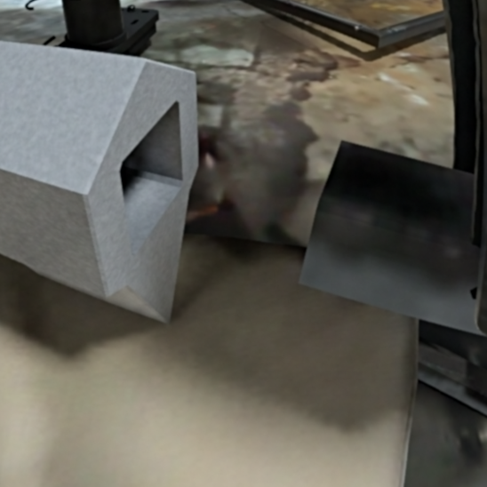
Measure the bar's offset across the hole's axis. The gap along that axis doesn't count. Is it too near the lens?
No
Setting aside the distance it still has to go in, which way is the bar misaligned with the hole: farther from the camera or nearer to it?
Farther
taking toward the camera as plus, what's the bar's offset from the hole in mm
-6.9 mm
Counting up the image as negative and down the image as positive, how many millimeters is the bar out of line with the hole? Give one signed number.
-0.9 mm
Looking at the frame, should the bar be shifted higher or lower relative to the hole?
Lower
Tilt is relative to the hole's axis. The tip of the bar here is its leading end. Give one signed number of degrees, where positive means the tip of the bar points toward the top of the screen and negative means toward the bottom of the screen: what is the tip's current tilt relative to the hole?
3
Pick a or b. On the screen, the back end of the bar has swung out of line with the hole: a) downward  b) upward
a
